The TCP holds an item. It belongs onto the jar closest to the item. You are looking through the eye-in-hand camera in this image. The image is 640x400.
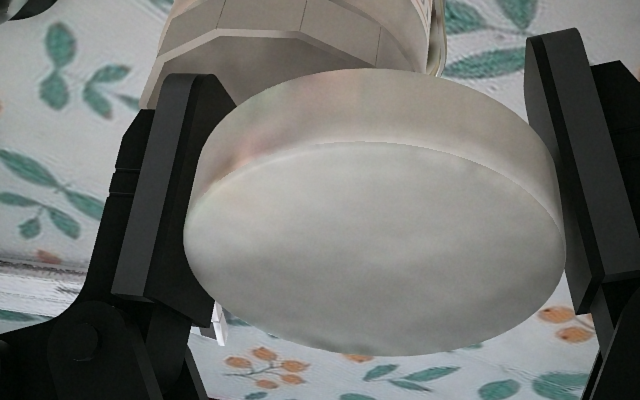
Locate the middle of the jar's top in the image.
(277, 136)

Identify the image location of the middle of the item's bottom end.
(373, 202)

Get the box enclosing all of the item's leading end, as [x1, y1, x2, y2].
[198, 67, 558, 295]

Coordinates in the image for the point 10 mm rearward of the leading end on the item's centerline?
(370, 255)

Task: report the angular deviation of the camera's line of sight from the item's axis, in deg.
52 degrees

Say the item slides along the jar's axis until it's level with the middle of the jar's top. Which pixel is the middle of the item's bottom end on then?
(382, 130)

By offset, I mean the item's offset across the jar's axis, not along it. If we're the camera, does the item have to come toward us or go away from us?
away from us

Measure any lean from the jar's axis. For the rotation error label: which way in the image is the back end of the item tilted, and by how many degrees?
Right, 3°

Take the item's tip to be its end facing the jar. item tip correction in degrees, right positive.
3

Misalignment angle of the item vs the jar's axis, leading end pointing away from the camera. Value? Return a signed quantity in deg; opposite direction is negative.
3
